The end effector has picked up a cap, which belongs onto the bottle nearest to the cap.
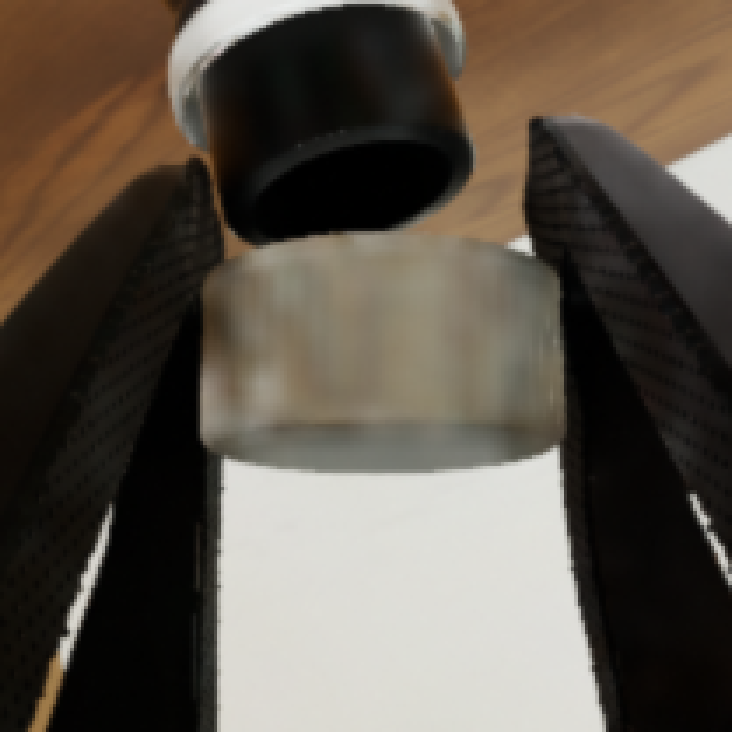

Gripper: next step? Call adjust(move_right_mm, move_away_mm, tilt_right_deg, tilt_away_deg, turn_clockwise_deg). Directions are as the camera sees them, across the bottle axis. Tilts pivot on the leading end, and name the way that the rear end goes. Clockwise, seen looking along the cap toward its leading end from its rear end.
adjust(-0.2, 4.7, 14, -3, 0)
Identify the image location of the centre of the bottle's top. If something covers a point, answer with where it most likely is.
[352, 196]
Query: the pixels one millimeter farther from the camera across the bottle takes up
4.6
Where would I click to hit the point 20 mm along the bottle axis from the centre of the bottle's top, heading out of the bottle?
[408, 394]
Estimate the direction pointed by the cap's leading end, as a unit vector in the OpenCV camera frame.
[-0.01, -0.94, 0.34]
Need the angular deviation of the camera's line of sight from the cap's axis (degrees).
72.7°
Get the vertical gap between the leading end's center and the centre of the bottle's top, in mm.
12 mm
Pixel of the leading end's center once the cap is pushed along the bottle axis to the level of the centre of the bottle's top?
[348, 174]
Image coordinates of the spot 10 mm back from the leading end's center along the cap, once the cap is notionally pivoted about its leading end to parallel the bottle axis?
[412, 402]
